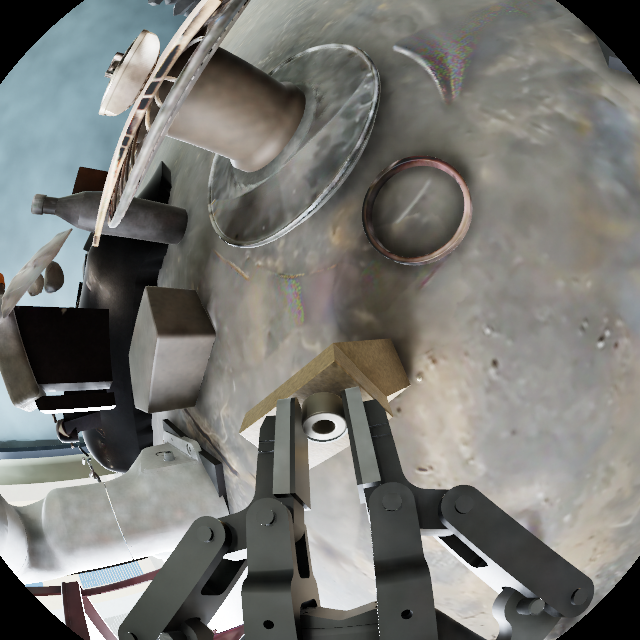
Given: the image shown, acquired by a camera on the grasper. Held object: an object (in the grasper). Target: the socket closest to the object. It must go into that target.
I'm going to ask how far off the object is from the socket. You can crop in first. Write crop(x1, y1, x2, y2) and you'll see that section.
crop(260, 320, 420, 480)
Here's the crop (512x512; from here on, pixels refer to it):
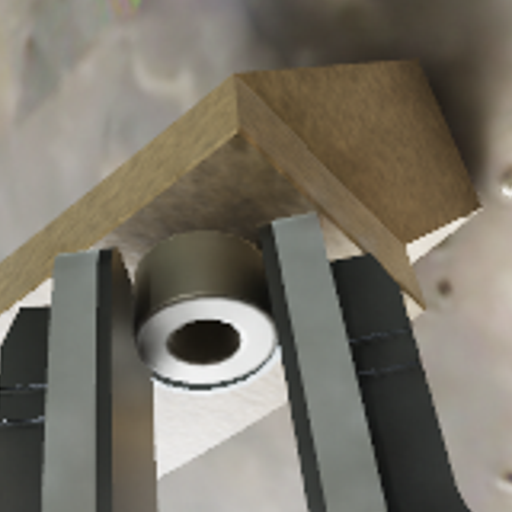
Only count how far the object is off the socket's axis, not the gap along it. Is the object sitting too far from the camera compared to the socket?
No
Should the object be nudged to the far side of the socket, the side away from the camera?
Yes
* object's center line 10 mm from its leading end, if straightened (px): x=201, y=328
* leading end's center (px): x=201, y=276
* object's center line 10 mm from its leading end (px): x=206, y=338
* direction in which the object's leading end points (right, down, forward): [-0.05, -0.49, 0.87]
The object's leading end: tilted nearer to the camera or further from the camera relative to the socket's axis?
nearer
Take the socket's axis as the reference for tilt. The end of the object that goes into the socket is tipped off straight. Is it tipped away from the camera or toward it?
toward
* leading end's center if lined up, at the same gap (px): x=200, y=348
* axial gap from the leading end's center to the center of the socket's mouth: 3 mm
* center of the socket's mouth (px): x=200, y=333
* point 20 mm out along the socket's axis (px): x=201, y=442
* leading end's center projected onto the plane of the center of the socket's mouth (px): x=201, y=263
